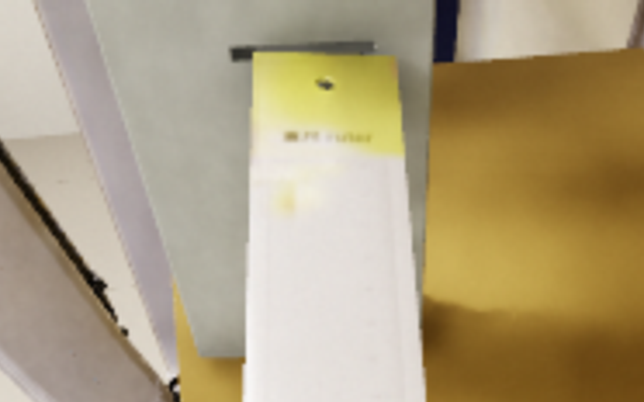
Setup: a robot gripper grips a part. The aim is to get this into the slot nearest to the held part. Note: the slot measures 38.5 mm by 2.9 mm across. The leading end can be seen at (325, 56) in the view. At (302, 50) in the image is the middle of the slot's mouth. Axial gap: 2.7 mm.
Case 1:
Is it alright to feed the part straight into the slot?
No. Tilt the part's tail end 4 degrees nearer to the camera, pivoting on its leading end. Twist it 3 degrees anticlockwise, as seen from its tail end. Move the part 6 mm to the left. Then push it straight in.
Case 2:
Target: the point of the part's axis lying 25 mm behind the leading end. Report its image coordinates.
(326, 118)
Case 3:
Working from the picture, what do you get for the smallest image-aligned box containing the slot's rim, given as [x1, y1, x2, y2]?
[228, 40, 374, 61]
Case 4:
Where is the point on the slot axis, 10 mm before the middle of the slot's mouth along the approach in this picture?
(302, 70)
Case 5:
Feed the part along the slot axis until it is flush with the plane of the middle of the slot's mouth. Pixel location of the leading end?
(324, 51)
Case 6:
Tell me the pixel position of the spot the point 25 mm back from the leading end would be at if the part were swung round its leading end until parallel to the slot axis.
(326, 109)
